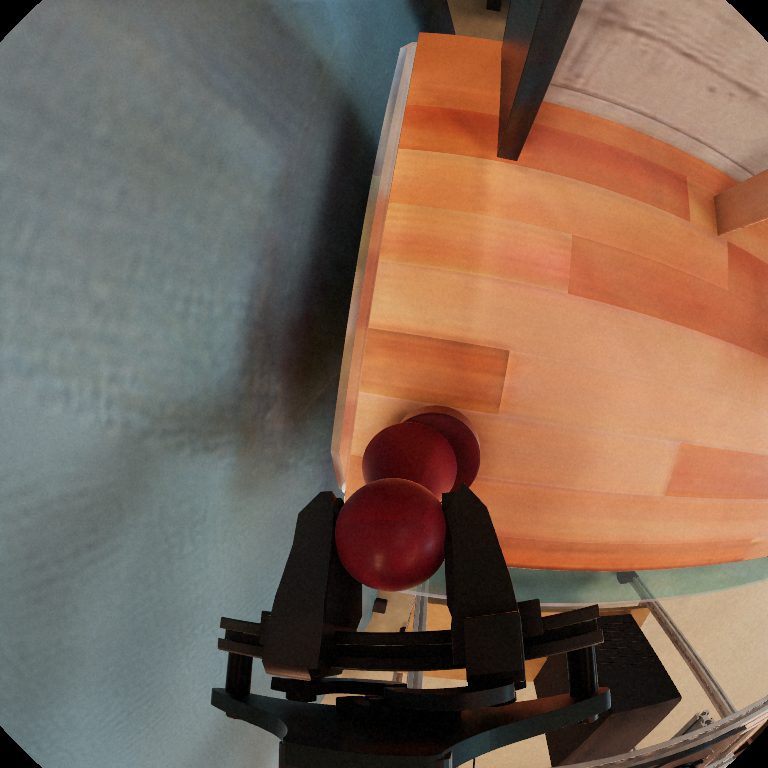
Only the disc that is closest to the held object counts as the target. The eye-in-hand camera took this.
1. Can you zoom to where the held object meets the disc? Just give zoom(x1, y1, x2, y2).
zoom(300, 350, 540, 590)
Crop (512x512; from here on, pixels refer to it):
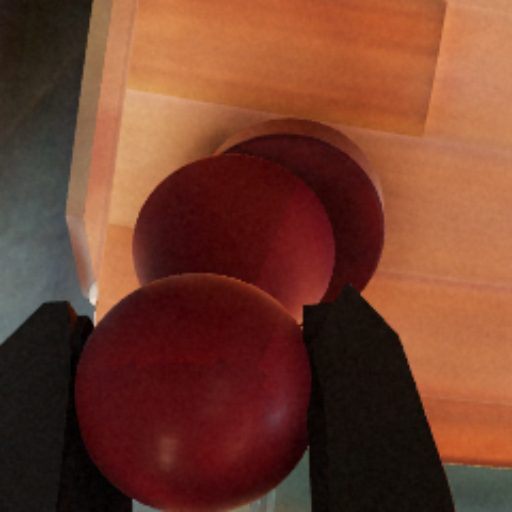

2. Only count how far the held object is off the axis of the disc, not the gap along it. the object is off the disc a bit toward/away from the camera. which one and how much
away, 3.7 mm

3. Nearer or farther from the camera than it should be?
farther
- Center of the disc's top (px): [282, 236]
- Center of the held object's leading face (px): [233, 251]
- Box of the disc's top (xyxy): [177, 134, 386, 330]
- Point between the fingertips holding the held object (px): [203, 324]
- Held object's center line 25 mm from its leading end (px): [221, 302]
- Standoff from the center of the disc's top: 0.5 mm
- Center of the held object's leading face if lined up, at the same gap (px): [282, 237]
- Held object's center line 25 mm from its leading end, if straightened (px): [222, 302]
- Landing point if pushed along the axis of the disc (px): [233, 250]
